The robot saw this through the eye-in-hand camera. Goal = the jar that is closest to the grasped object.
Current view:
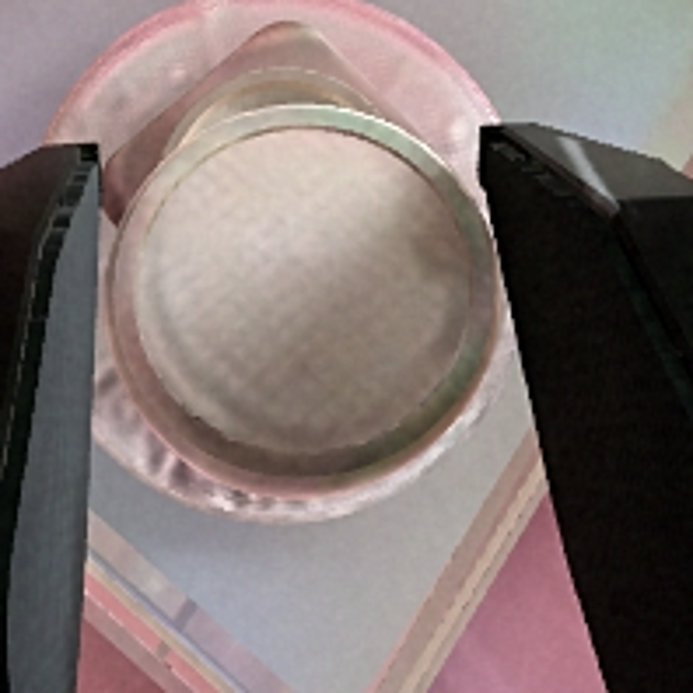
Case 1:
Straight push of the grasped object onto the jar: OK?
No. Tilt the grasped object's rear end 2° left and 11° down in the image, pivoting on its leading end. Move the grasped object 1.6 mm left and 13.5 mm up in the image. Then push it straight on.
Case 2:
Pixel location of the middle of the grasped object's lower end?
(300, 301)
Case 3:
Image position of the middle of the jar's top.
(279, 183)
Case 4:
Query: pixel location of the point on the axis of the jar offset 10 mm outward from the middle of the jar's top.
(279, 166)
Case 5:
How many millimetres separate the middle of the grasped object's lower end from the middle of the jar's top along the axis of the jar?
Unclear from nearly end-on: probably 19 to 33 mm. A look from the side would help.
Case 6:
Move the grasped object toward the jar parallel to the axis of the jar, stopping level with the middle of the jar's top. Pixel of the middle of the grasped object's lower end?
(297, 321)
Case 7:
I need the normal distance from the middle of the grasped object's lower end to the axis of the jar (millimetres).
13.6 mm
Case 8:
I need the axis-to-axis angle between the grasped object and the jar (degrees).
11°
